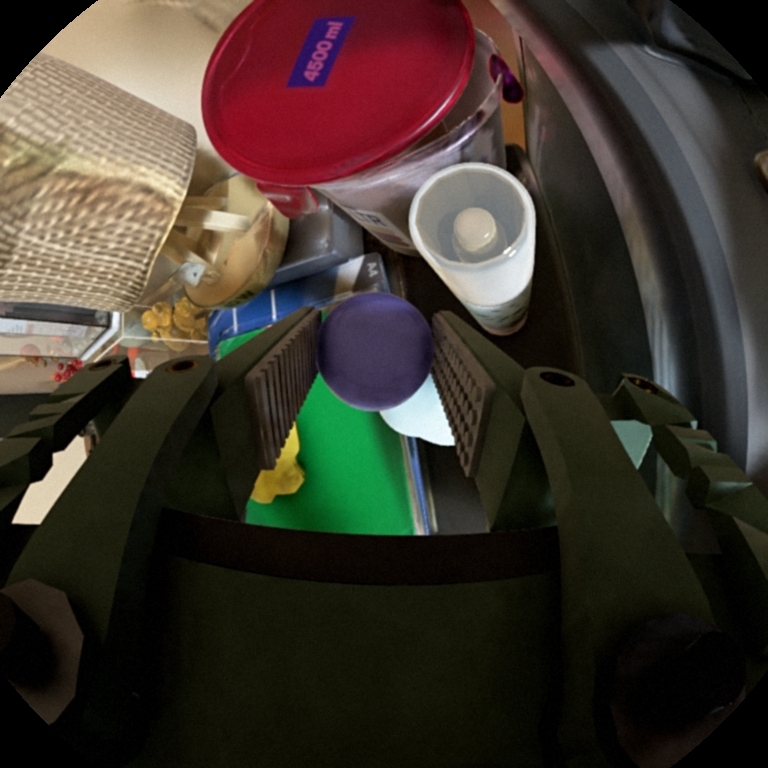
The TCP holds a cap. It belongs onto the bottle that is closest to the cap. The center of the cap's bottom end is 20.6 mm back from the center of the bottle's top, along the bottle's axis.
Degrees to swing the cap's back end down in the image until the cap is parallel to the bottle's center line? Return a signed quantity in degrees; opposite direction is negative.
12
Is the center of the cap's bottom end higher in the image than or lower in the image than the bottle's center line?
higher
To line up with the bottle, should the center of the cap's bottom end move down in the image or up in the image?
down
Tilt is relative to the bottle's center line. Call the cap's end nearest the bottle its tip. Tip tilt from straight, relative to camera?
26° away from the camera.
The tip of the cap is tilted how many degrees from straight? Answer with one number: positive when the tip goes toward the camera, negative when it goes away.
-26°
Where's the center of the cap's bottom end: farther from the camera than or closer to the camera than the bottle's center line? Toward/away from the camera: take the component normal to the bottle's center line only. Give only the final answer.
farther
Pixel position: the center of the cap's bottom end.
[374, 356]
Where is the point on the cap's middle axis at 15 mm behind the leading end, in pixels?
[374, 345]
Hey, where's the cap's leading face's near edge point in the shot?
[428, 360]
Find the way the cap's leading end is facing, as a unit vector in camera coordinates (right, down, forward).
[-0.04, 0.18, 0.98]
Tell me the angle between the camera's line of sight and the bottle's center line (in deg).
18°
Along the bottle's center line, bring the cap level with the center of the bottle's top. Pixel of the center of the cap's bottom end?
[393, 358]
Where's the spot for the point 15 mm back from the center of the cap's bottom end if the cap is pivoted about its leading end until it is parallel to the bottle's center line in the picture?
[355, 354]
